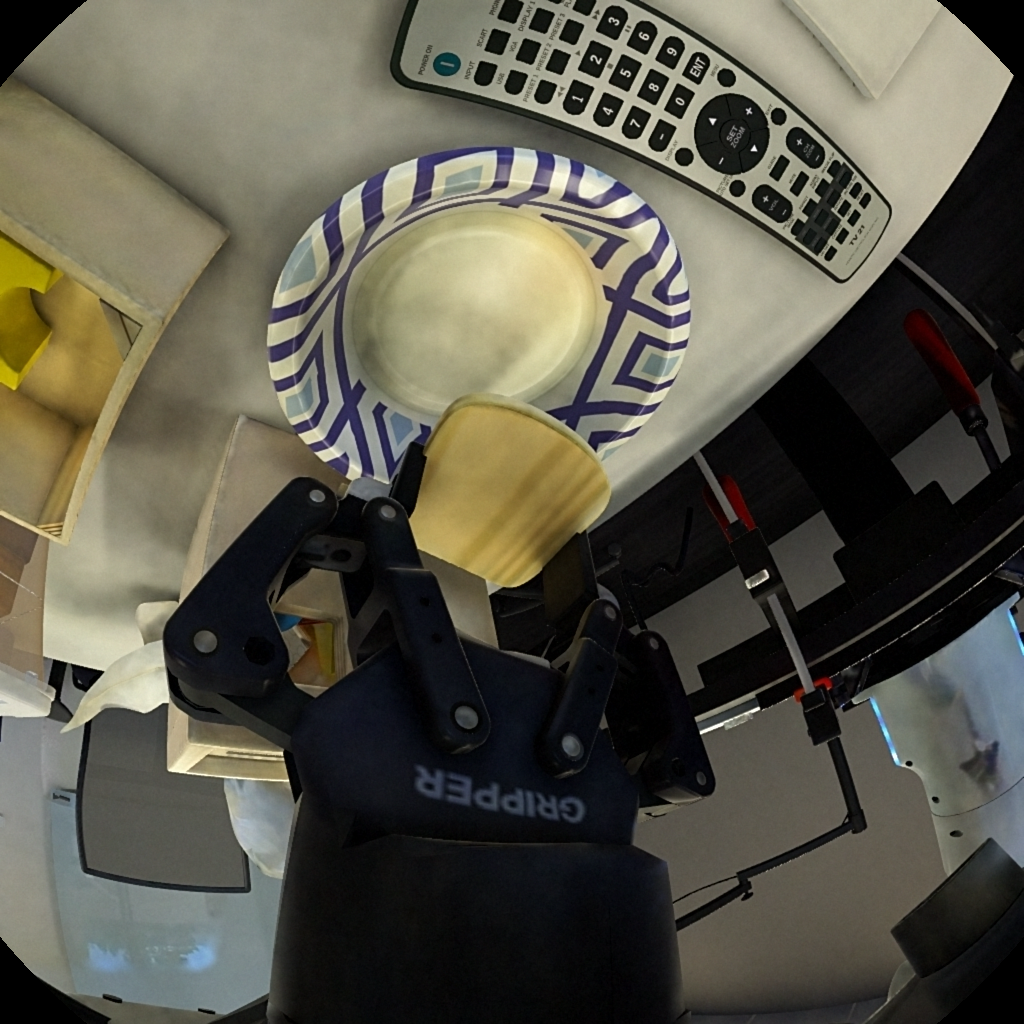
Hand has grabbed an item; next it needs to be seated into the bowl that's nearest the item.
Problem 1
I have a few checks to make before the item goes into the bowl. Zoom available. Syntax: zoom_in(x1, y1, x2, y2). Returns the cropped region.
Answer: zoom_in(210, 30, 800, 620)
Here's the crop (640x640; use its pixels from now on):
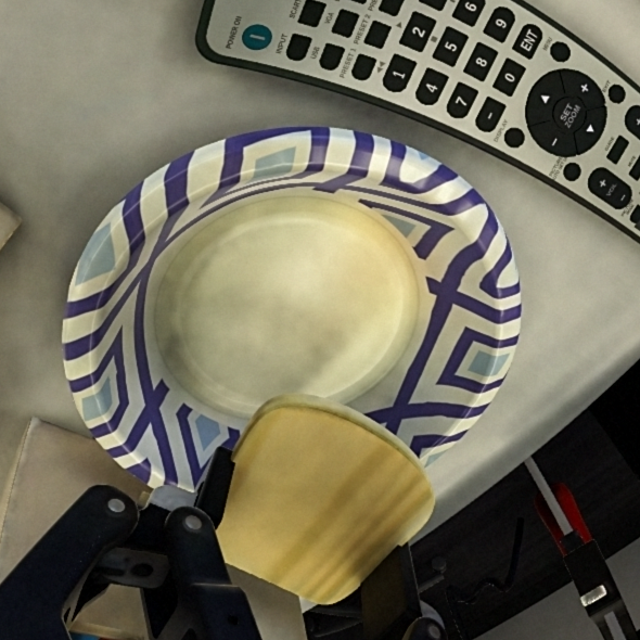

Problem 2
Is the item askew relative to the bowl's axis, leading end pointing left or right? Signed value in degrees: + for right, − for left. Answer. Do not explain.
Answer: 8

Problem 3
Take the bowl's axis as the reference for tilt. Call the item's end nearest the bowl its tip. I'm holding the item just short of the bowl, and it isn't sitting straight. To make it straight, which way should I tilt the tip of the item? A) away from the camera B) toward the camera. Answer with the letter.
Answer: B

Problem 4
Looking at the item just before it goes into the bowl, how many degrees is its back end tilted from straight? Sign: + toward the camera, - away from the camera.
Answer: +18°

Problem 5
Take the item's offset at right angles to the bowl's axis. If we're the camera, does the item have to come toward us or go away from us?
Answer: toward us

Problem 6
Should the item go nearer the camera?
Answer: Yes

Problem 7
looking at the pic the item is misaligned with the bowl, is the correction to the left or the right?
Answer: to the right

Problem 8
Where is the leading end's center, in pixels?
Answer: (314, 499)

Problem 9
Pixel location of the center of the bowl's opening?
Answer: (304, 373)

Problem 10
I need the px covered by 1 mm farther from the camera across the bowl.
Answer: 2.5

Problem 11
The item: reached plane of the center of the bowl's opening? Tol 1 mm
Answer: No

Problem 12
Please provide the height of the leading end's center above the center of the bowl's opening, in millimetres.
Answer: 23 mm

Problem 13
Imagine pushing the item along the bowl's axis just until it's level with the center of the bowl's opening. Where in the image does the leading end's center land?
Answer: (302, 449)

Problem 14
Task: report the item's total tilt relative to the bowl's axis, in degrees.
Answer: 20°
